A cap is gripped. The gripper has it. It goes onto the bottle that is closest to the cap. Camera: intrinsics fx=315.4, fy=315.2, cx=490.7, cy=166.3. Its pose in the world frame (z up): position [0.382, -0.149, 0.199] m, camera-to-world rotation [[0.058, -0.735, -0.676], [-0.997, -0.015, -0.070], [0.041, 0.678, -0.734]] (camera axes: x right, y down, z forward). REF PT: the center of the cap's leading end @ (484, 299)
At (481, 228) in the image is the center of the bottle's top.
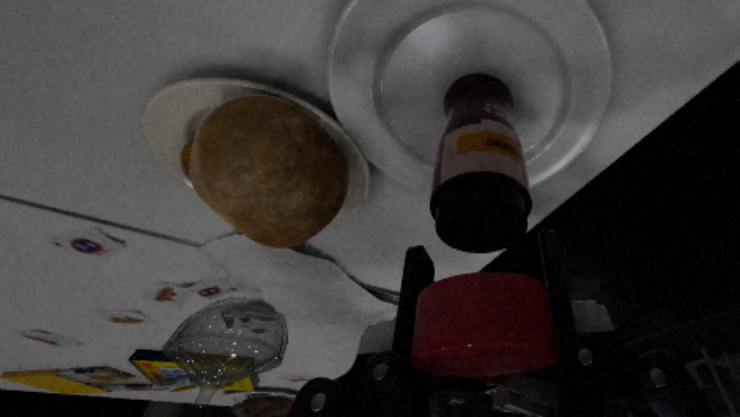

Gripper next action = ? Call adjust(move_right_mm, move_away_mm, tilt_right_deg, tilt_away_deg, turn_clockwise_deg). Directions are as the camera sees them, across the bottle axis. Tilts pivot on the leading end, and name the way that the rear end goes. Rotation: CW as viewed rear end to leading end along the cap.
adjust(-0.5, 0.4, 0, -5, 0)
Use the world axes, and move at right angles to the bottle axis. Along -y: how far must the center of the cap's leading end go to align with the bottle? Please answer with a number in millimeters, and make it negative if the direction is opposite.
-0.5
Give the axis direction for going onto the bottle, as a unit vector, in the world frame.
[0.00, 0.00, -1.00]
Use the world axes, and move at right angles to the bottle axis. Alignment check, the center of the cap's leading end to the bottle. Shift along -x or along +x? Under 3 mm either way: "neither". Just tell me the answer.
neither
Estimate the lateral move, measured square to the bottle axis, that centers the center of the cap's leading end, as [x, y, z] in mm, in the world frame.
[-0.4, 0.5, 0.0]
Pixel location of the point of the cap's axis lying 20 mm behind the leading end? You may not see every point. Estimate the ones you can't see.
(486, 360)
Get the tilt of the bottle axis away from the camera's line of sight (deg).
54°
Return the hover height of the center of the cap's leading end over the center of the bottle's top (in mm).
33.0 mm
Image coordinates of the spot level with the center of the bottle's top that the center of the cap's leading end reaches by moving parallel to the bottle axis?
(482, 227)
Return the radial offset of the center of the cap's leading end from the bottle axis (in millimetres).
0.6 mm
